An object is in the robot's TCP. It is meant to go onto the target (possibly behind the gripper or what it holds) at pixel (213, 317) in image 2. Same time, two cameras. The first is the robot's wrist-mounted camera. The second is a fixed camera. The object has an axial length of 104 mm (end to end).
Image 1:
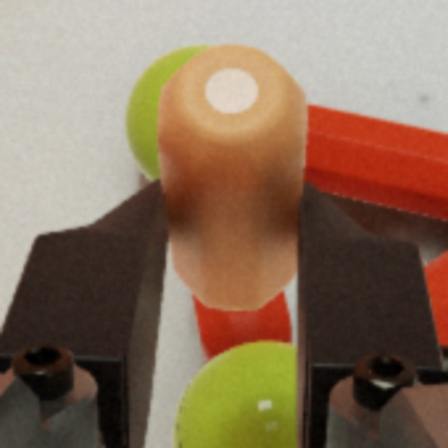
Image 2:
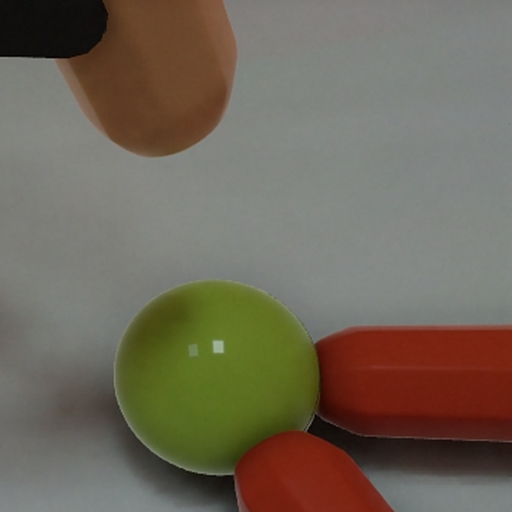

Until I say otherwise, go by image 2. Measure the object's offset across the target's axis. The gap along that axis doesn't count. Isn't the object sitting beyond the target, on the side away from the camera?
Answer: Yes
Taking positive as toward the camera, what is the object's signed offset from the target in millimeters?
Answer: -3.6 mm
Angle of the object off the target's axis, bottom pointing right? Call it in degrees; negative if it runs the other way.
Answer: 17
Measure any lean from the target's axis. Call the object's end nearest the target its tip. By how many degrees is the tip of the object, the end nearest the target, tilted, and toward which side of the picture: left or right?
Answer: 17° to the right
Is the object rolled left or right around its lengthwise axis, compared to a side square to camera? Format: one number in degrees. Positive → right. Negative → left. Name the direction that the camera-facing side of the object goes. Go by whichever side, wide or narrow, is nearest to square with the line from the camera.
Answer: 18
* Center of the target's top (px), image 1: (264, 382)
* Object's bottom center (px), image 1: (237, 334)
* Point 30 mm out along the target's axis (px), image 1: (254, 267)
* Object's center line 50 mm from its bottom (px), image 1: (233, 197)
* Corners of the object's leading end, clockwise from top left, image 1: (149, 329), (242, 253), (326, 338), (232, 419)
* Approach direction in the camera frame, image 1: [0.08, 0.69, 0.72]
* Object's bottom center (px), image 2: (233, 256)
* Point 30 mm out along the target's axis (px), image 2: (216, 175)
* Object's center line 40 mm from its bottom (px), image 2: (135, 33)
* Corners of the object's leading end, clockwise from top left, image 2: (142, 261), (250, 185), (342, 250), (213, 337)
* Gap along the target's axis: 10.7 mm
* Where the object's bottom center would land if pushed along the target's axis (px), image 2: (230, 300)
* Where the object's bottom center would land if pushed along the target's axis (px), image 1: (241, 372)
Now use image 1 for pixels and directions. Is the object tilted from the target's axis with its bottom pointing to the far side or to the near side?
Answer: Far side
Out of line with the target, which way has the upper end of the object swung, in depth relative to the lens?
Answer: Toward the lens
